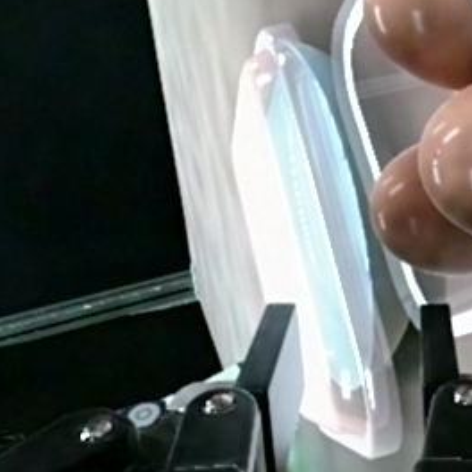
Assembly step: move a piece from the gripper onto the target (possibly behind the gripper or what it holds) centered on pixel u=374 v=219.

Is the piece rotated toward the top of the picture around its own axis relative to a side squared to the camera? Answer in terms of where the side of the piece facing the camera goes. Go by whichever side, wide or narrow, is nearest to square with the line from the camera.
Yes
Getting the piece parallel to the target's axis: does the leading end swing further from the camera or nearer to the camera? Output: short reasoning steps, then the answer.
If it were straight, the piece would be seen about 76° from end-on
It's seen about 80° from end-on
Its tail end leans 80 - 76 = 4° further from the camera, so its leading end points nearer to the camera
Answer: Further
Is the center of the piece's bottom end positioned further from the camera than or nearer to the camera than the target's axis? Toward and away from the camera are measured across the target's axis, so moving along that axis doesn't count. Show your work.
Leading end at (314, 245), target at (374, 219)
Gap along the axis ≈ 15.8 mm
Pushed straight on, it lands at (367, 231)
Its miss has a component of 9.9 px further from the camera
Scale that way ≈ 1.16 px/mm
Offset = 9.9 / 1.16 = 8.5 mm
Answer: Further
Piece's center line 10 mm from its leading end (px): (279, 254)
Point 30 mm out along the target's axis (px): (267, 246)
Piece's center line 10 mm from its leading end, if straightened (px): (279, 254)
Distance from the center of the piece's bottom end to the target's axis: 9.0 mm
